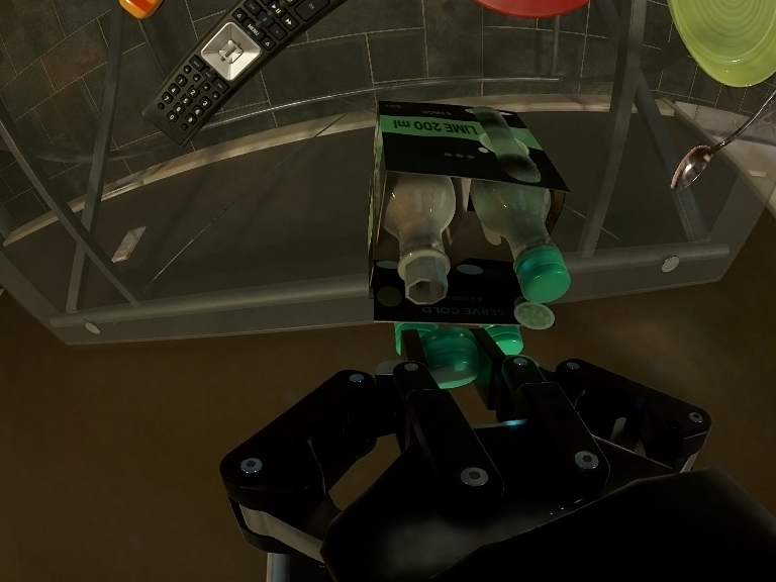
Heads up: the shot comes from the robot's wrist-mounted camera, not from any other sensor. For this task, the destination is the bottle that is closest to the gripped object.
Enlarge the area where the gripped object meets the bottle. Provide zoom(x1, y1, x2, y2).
zoom(340, 240, 490, 390)
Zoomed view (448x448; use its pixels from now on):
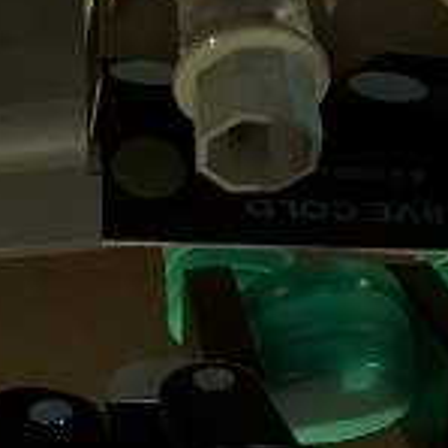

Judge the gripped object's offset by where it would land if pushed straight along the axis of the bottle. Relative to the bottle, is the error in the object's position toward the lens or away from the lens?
Away from the lens

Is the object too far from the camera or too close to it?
Too far from the camera, by 3 mm.
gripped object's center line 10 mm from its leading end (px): [323, 365]
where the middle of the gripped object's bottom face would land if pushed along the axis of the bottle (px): [296, 159]
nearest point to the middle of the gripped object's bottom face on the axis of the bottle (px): [275, 300]
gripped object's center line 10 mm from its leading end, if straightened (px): [323, 365]
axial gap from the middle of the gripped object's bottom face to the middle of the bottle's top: 27 mm
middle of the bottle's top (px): [259, 154]

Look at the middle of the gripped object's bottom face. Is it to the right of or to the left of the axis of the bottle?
right

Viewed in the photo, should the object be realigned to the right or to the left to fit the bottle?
Left
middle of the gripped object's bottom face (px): [315, 304]
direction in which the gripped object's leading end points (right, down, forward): [-0.03, -0.79, 0.62]

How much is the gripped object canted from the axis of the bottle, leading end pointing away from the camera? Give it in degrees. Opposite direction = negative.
-1
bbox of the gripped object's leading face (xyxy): [227, 256, 402, 346]
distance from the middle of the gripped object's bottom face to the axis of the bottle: 6 mm
